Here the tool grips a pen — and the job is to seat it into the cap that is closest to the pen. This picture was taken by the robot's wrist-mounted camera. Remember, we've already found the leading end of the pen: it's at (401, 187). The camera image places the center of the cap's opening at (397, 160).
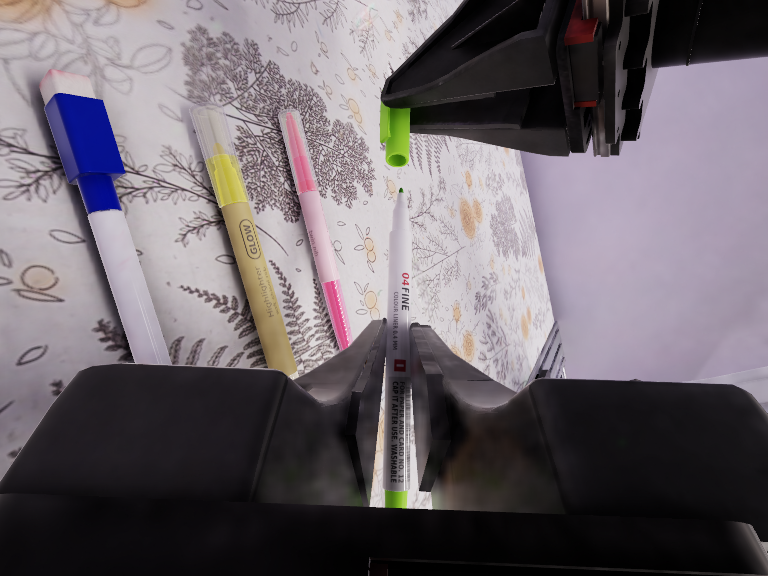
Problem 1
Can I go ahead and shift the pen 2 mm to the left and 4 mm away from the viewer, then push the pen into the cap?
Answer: Not yet. That move goes the wrong way. Move the pen 2 mm to the left and 4 mm toward the viewer. Then slide it straight in.
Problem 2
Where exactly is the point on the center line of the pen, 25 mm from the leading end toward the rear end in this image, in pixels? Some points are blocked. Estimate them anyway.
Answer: (400, 236)
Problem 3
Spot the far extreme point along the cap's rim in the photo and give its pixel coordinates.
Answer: (397, 165)
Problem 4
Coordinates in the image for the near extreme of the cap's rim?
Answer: (397, 154)
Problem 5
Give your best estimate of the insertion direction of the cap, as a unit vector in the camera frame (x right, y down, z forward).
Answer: [0.03, -0.96, 0.29]
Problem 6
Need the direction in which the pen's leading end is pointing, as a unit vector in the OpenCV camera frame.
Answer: [0.03, -0.96, 0.28]
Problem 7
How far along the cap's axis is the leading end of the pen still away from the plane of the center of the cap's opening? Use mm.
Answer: 12 mm
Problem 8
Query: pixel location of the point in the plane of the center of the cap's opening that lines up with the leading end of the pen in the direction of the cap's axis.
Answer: (401, 165)
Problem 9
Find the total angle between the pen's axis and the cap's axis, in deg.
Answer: 0.5 degrees
